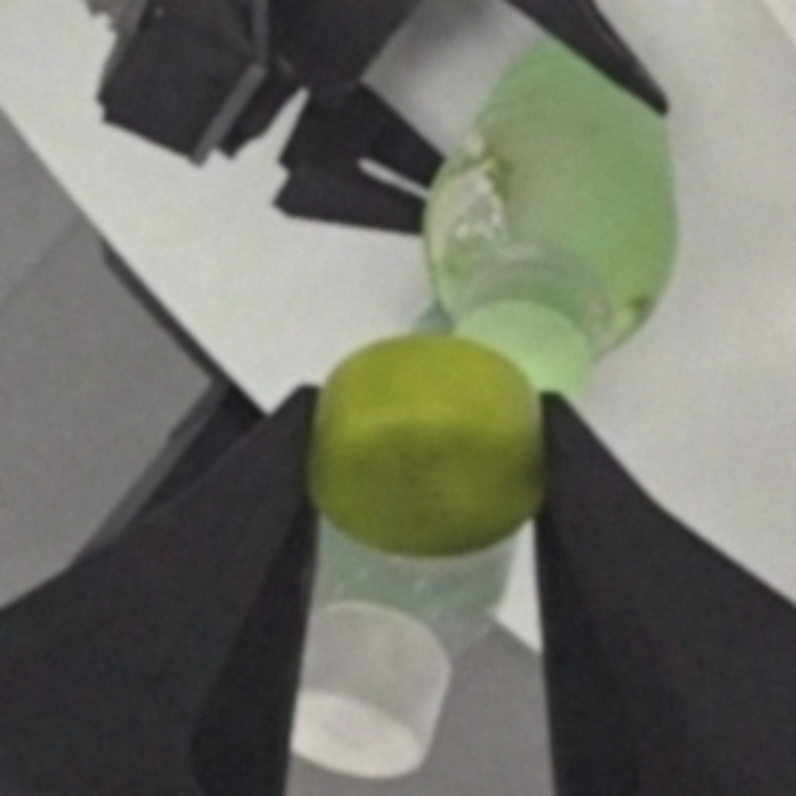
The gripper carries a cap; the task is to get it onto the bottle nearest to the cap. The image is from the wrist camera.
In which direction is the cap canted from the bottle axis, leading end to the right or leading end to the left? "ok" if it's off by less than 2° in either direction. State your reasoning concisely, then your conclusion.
Leading end at [428, 419]
10 mm back along its center line: [426, 473]
If it were straight, that would be at [410, 466]
The difference has a component of 16.9 px to the right
At about 8.01 px/mm, that's 16.9 / 8.01 = 2.1 mm
Its tail end leans asin(2.1 / 10) = 12° that way, so its leading end points to the left
Answer: Left
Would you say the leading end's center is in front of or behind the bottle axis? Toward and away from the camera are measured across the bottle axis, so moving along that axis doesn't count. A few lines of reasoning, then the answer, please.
Leading end at [428, 419], bottle at [519, 362]
Gap along the axis ≈ 35.8 mm
Pushed straight on, it lands at [476, 294]
Its miss has a component of 54.0 px toward the viewer
Scale that way ≈ 4.77 px/mm
Offset = 54.0 / 4.77 = 11.3 mm
Answer: In front
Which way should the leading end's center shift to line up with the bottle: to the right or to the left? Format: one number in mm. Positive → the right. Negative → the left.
10.7
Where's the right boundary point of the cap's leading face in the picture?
[537, 434]
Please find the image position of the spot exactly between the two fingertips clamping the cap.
[428, 421]
